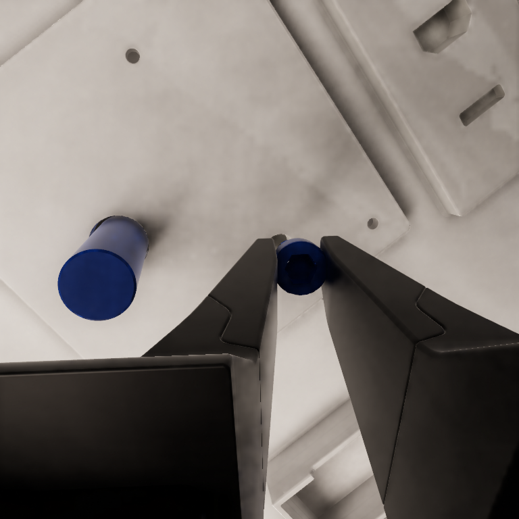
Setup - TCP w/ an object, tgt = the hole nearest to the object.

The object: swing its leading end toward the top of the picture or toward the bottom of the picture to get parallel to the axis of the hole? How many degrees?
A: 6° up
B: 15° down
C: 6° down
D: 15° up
A

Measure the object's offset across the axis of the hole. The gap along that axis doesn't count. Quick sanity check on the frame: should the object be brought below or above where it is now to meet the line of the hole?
Below

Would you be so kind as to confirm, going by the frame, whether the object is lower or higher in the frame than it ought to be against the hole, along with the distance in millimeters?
Higher, 1.6 mm

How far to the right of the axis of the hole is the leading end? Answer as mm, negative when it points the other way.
-0.6

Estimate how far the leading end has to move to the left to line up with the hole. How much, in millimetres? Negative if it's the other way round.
-0.6

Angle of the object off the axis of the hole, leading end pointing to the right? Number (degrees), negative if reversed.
9

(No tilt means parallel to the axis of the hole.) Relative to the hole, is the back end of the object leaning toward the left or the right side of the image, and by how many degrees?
Toward the left side, 9 degrees

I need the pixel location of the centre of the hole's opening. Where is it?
(280, 247)

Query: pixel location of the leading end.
(289, 253)

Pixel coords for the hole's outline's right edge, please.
(294, 247)

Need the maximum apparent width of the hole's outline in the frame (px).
28

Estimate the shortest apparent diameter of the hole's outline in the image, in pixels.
26

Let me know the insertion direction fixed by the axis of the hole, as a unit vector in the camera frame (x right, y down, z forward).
[-0.18, -0.24, 0.95]

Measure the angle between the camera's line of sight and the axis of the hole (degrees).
18

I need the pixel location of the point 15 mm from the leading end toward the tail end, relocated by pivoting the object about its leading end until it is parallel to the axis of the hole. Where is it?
(304, 266)
